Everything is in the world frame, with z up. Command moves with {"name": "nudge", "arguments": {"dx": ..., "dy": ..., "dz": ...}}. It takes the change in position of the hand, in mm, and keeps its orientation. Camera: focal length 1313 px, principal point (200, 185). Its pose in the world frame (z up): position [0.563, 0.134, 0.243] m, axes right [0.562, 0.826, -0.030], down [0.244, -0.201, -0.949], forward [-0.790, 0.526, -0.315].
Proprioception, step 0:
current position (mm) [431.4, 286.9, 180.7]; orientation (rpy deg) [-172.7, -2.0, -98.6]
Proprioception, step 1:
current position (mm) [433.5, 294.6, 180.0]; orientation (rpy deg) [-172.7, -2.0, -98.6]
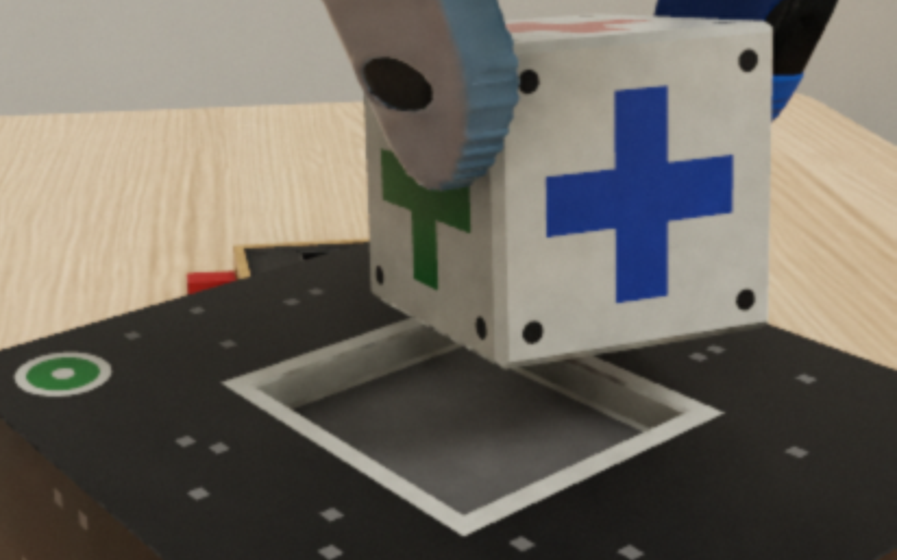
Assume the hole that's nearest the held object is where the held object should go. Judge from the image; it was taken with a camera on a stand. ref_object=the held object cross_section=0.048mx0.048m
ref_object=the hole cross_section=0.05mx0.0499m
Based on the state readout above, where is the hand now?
[433.5, 294.6, 180.0]

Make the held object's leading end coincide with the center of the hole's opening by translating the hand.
{"name": "nudge", "arguments": {"dx": -3.2, "dy": -18.1, "dz": -11.5}}

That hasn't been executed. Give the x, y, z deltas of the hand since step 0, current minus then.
[2.1, 7.7, -0.7]
